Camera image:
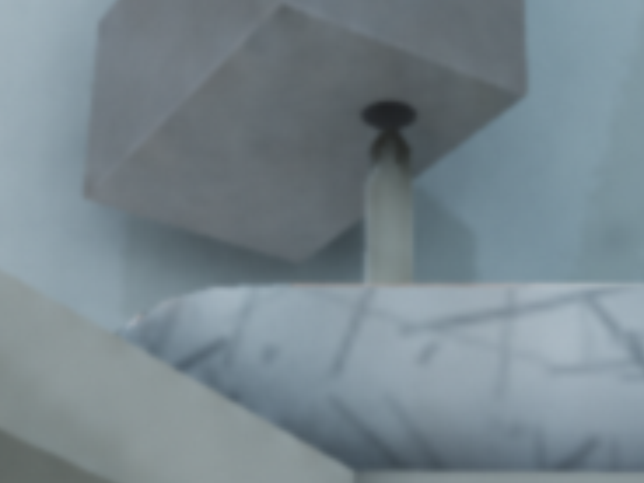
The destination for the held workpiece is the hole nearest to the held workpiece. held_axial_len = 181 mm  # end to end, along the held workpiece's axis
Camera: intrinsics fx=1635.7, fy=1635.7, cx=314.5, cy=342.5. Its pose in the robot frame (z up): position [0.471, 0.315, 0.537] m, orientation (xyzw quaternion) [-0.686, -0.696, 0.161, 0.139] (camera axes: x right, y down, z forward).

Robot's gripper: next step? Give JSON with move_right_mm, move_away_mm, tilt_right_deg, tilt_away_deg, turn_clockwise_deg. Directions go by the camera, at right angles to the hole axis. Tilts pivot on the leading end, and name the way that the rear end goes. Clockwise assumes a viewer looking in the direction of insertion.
{"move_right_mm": -0.1, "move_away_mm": 0.3, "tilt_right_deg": 0, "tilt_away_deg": 1, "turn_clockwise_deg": 0}
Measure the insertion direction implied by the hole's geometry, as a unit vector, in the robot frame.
[-1.00, 0.00, 0.00]
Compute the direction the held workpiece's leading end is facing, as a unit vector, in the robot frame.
[-1.00, 0.00, -0.03]
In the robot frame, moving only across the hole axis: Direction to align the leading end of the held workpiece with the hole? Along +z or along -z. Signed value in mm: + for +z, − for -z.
0
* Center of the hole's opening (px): (389, 115)
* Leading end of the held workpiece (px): (390, 130)
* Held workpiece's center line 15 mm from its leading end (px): (389, 244)
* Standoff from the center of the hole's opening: 2 mm
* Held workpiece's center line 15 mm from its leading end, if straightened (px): (389, 245)
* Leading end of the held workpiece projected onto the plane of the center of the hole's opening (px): (390, 114)
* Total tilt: 1°
